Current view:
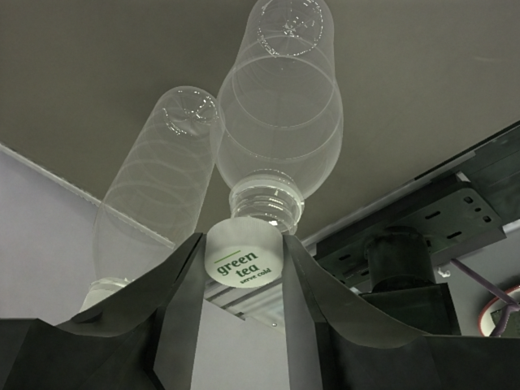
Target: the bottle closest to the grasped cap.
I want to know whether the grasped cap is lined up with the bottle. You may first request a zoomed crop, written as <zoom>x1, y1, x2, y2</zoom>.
<zoom>220, 170, 360, 310</zoom>
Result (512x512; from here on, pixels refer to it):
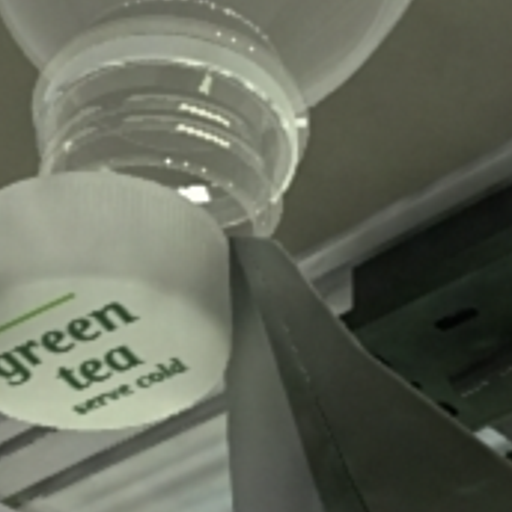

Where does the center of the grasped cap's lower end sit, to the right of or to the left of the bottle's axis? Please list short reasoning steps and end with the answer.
Leading end at (89, 262), bottle at (154, 233)
Gap along the axis ≈ 3.1 mm
Pushed straight on, it lands at (93, 239)
Its miss has a component of 58.7 px left
Scale that way ≈ 9.18 px/mm
Offset = 58.7 / 9.18 = 6.4 mm
So: Left

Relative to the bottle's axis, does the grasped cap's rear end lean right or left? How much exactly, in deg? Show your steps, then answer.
Leading end at (89, 262)
10 mm back along its center line: (87, 339)
If it were straight, that would be at (76, 337)
The difference has a component of 11.0 px right
At about 9.69 px/mm, that's 11.0 / 9.69 = 1.1 mm
Its rear end leans asin(1.1 / 10) = 6° that way, so its leading end points left
So: 6° right

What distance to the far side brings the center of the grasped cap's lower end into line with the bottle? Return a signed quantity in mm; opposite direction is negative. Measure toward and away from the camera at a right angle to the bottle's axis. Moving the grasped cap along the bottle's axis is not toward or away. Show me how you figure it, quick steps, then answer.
Leading end at (89, 262), bottle at (154, 233)
Gap along the axis ≈ 3.1 mm
Pushed straight on, it lands at (93, 239)
Its miss has a component of 15.3 px to the far side
Scale that way ≈ 5.73 px/mm
Offset = 15.3 / 5.73 = 2.7 mm
So: -2.7
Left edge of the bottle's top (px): (39, 216)
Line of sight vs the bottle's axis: 51°
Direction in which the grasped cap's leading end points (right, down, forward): [0.00, -0.72, 0.70]
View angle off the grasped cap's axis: 53°
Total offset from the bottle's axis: 6.9 mm
